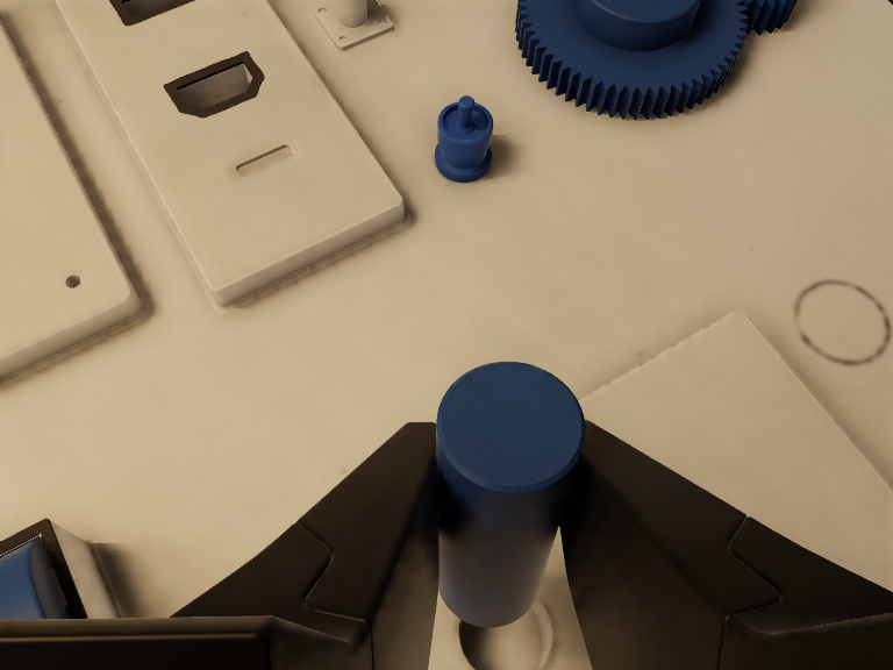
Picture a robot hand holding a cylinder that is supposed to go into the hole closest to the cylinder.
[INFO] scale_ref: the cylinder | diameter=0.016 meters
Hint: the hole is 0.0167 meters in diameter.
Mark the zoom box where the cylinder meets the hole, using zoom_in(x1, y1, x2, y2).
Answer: zoom_in(280, 270, 680, 670)
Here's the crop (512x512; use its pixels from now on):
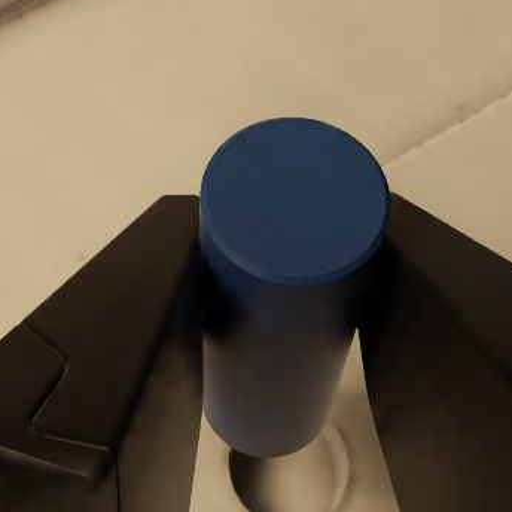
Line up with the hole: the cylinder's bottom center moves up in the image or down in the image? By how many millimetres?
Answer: down, 5.1 mm
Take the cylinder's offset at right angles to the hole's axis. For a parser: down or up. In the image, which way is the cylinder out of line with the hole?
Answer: up
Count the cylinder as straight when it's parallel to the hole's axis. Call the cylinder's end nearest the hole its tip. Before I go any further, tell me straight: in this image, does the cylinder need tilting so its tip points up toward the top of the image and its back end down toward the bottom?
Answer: Yes
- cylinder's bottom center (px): [266, 391]
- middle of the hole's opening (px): [288, 464]
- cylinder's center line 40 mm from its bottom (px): [288, 242]
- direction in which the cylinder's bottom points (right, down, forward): [-0.01, 0.57, 0.82]
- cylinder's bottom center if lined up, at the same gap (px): [308, 435]
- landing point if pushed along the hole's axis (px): [253, 426]
